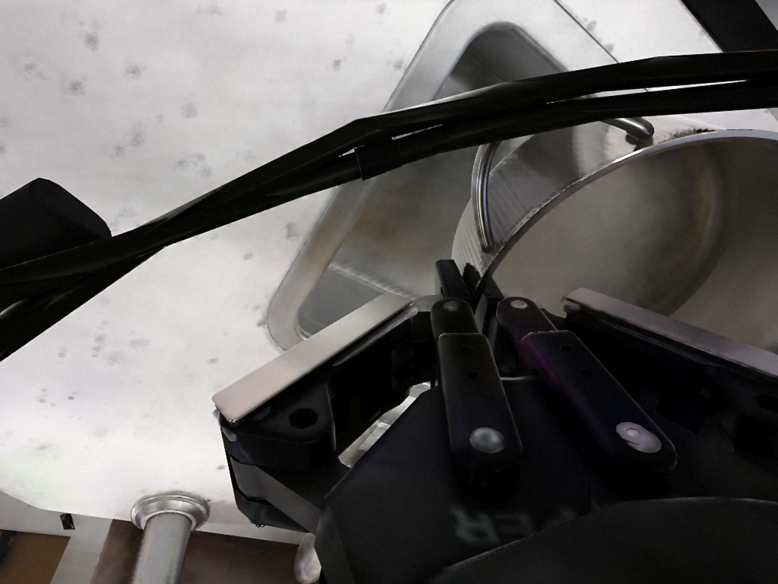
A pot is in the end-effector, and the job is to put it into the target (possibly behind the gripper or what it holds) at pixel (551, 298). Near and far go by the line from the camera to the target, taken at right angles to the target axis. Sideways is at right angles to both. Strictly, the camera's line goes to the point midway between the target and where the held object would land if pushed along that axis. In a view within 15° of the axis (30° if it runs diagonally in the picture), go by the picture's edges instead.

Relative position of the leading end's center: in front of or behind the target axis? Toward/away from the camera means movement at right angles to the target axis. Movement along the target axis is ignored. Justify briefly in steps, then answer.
Leading end at (576, 239), target at (551, 298)
Gap along the axis ≈ 9.7 mm
Pushed straight in, it lands at (566, 229)
Its miss has a component of 43.4 px toward the viewer
Scale that way ≈ 1.49 px/mm
Offset = 43.4 / 1.49 = 29.1 mm
So: in front
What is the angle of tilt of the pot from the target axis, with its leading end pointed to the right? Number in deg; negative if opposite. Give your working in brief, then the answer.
Leading end at (576, 239)
30 mm back along its center line: (608, 275)
If it were straight, that would be at (615, 274)
The difference has a component of 6.5 px to the left
At about 2.71 px/mm, that's 6.5 / 2.71 = 2.4 mm
Its tail end leans asin(2.4 / 30) = 5° that way, so its leading end points to the right
So: 5
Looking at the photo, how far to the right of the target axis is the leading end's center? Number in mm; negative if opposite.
27.4
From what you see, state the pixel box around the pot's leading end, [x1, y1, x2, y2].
[463, 120, 696, 327]
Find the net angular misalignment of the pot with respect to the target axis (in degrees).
6 degrees
